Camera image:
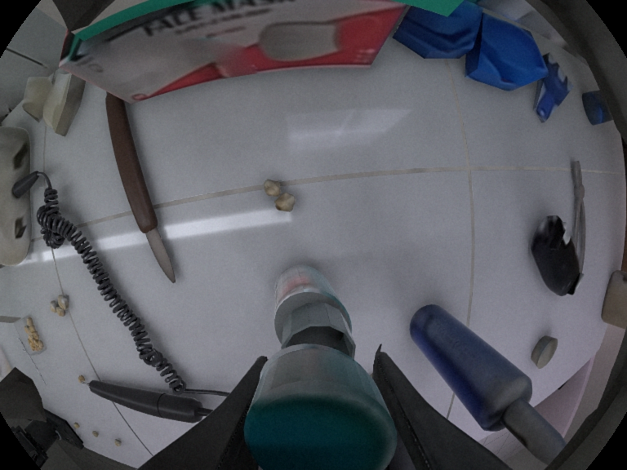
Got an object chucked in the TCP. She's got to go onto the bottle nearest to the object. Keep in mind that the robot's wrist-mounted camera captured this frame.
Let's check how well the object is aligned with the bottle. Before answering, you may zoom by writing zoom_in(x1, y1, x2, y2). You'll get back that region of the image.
zoom_in(170, 210, 430, 470)
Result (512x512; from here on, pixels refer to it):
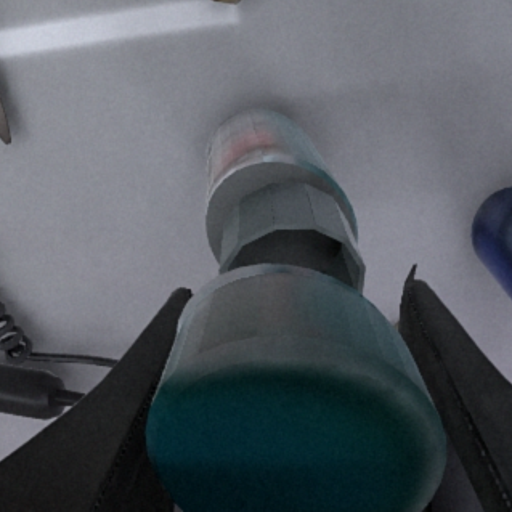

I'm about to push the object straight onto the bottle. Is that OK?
No. Tilt the object's rear end 6 deg to the right and 12 deg further from the camera, pivoting on its leading end. Shift the object 2.4 mm to the right and 0.9 mm further from the camera. Then slide it straight on.
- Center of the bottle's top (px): [292, 285]
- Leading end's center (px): [291, 380]
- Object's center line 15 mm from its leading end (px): [285, 440]
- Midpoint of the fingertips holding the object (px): [299, 305]
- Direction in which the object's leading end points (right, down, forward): [0.06, 0.06, 1.00]
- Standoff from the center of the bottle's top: 28.1 mm
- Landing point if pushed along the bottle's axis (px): [280, 283]
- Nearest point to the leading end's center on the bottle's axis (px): [307, 382]
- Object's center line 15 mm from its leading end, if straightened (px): [299, 453]
